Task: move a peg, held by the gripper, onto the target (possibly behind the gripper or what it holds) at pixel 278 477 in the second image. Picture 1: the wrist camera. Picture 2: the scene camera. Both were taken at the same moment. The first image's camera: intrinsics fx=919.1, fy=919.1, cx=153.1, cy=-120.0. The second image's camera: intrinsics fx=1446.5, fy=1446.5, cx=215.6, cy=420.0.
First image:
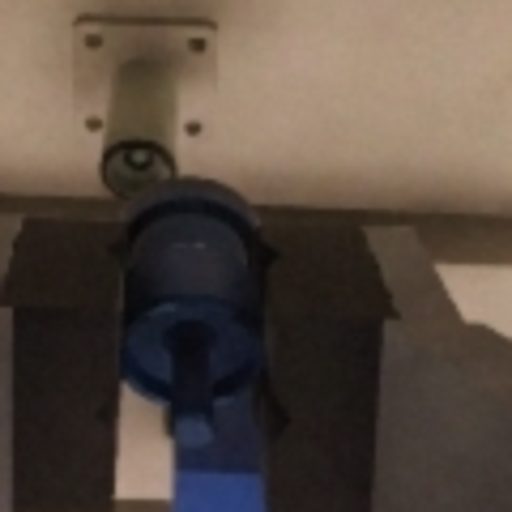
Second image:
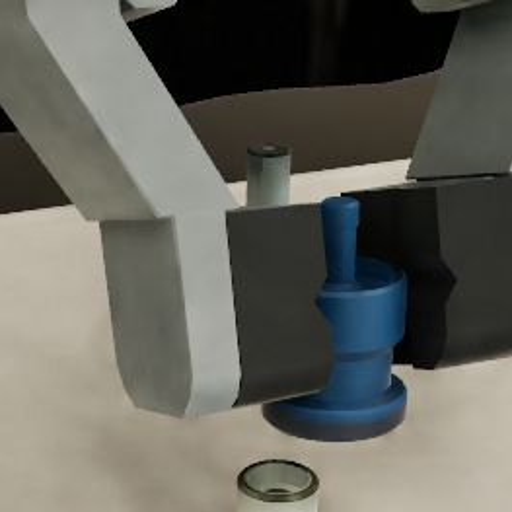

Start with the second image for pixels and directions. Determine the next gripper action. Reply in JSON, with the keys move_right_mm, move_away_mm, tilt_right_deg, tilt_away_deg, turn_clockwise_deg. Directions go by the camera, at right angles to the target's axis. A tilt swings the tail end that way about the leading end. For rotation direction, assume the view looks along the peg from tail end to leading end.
{"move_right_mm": -5.3, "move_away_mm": -1.5, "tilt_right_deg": 1, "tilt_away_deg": -4, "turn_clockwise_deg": 0}
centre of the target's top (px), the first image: (138, 173)
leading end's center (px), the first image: (187, 231)
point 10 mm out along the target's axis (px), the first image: (132, 246)
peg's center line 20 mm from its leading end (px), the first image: (192, 408)
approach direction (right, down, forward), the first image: [0.04, -0.42, 0.91]
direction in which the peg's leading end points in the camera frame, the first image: [0.02, -0.36, 0.93]
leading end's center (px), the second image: (333, 415)
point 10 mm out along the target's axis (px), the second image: (280, 388)
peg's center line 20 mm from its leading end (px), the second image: (338, 221)
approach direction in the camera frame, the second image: [-0.01, 0.89, 0.45]
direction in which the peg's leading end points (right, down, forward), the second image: [0.01, 0.92, 0.38]
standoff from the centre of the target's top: 6.5 mm
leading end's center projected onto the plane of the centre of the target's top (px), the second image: (330, 472)
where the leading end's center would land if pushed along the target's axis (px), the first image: (188, 184)
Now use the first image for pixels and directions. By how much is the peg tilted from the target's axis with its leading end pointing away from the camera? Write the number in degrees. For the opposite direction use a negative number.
4
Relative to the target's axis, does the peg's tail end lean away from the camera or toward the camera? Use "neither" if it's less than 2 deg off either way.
toward
